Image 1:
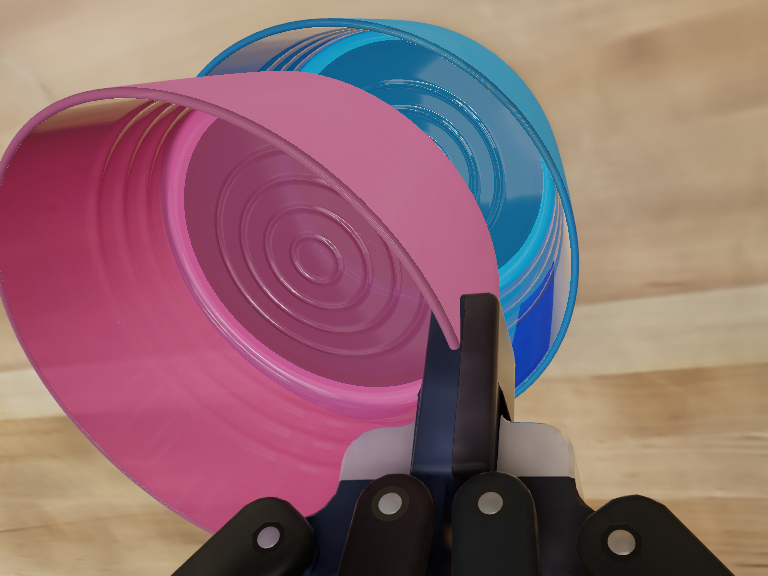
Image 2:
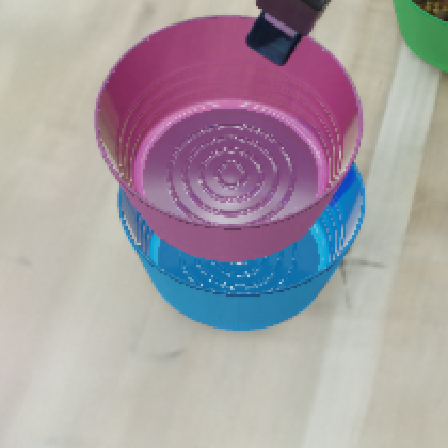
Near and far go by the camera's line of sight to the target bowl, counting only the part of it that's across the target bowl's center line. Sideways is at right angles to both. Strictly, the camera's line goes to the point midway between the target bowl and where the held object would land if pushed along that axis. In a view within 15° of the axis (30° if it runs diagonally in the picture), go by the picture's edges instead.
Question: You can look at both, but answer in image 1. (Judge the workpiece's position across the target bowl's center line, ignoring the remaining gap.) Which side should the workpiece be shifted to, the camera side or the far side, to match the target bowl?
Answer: The far side, 1.5 mm.

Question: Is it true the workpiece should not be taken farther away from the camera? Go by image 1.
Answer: No

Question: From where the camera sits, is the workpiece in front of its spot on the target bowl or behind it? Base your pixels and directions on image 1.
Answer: in front

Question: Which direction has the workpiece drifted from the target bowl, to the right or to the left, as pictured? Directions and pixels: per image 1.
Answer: It has drifted to the left.

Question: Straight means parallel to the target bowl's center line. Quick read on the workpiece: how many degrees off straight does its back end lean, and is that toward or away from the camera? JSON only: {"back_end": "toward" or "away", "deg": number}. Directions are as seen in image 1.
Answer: {"back_end": "away", "deg": 5.2}

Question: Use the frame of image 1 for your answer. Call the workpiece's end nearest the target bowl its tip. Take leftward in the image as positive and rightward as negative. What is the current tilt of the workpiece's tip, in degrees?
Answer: -2.4°
